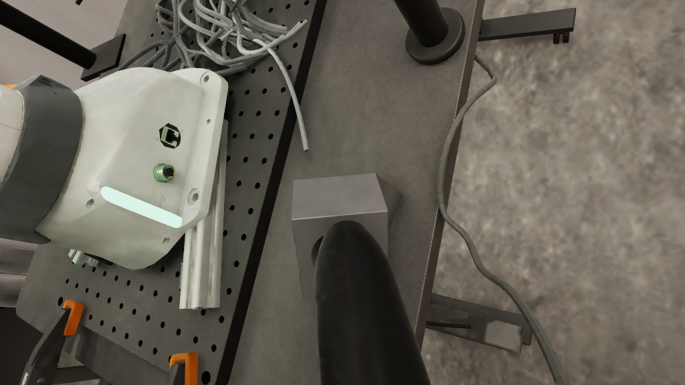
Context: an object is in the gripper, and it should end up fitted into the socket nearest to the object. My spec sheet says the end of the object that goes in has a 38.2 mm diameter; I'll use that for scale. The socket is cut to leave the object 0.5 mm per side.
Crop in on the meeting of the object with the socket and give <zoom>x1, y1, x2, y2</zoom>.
<zoom>160, 25, 520, 385</zoom>
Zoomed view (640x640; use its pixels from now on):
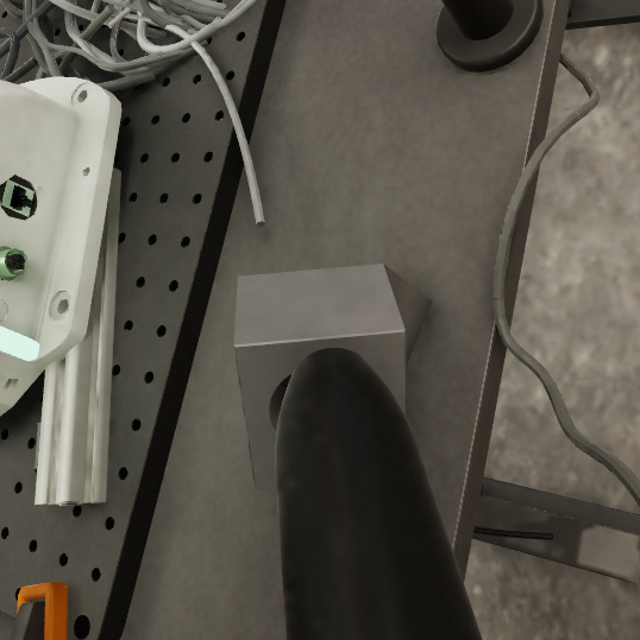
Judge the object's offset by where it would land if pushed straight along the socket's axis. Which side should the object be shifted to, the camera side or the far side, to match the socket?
The far side, 25.0 mm.
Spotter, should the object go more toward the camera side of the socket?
No
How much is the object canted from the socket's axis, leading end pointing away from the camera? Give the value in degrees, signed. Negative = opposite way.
-1.5
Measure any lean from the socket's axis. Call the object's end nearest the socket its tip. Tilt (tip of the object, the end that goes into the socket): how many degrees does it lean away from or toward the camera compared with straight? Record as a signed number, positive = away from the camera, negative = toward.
-1.5°
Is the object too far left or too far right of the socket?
right
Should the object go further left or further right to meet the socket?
left
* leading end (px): (330, 377)
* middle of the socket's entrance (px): (324, 409)
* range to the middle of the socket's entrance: 24.5 cm
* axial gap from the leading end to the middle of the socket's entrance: 15.3 mm
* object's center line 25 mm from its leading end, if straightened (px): (338, 430)
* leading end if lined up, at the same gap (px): (328, 438)
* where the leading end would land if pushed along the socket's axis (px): (326, 349)
